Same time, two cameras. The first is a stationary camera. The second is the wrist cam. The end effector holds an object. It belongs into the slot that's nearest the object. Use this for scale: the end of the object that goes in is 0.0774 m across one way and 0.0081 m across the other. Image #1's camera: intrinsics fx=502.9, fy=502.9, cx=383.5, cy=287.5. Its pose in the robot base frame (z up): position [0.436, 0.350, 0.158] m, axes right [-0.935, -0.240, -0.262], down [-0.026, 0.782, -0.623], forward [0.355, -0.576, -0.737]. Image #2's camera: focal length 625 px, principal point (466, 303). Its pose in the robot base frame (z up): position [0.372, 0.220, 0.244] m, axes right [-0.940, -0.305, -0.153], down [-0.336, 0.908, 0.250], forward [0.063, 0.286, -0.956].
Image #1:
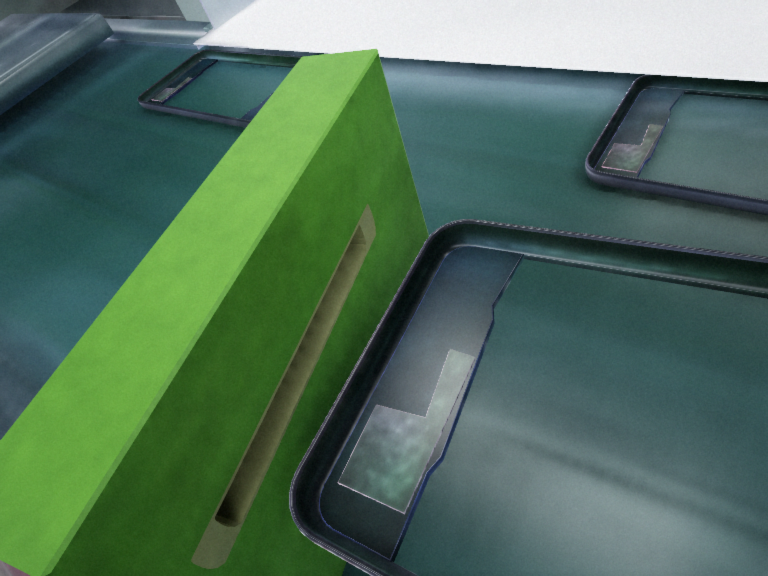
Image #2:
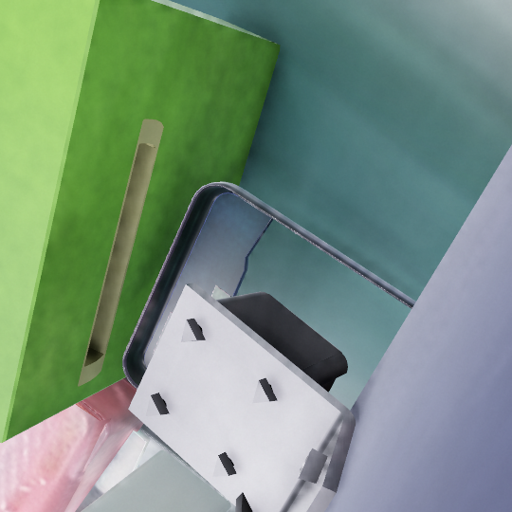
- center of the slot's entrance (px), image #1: (307, 354)
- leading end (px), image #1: (373, 349)
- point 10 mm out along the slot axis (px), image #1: (344, 360)
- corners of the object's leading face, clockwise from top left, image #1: (431, 226), (438, 247), (299, 505), (281, 493)
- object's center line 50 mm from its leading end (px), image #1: (620, 422)
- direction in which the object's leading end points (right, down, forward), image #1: [-0.85, -0.19, 0.50]
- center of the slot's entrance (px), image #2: (119, 259)
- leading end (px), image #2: (163, 276)
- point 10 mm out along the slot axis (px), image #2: (147, 271)
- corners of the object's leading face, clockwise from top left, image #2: (197, 183), (212, 181), (134, 357), (117, 364)
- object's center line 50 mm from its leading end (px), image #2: (296, 363)
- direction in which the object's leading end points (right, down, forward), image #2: [-0.84, -0.54, 0.02]
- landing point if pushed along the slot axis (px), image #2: (114, 254)
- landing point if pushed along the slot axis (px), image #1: (306, 339)

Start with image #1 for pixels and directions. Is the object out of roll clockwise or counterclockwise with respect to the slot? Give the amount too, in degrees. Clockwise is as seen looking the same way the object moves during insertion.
counterclockwise, 1 deg

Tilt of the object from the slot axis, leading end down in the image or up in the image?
up

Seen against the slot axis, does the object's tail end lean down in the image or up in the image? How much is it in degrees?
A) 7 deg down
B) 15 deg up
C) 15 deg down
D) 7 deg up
A

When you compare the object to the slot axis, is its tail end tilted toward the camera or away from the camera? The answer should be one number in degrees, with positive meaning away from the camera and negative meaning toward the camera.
-5

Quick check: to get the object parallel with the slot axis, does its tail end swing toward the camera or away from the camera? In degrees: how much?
away, 5 deg

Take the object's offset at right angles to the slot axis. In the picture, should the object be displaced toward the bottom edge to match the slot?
Yes

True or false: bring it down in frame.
True

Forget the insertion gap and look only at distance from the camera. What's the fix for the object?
Move it away from the camera.

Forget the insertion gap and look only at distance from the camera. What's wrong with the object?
Too close to the camera.
